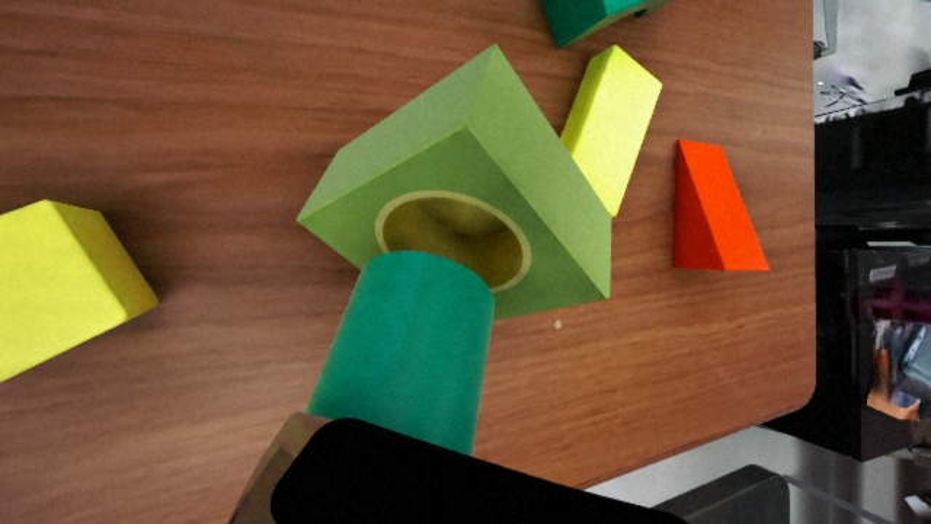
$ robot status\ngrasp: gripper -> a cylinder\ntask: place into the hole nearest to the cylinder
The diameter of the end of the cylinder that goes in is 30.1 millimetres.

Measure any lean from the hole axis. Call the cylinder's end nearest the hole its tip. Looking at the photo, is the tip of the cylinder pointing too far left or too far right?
It's pointing too far left.

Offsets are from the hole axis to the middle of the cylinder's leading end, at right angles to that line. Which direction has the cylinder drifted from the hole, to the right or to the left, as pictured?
It has drifted to the left.

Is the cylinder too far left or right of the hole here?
left

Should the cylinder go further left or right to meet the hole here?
right

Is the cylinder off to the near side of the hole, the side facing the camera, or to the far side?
far
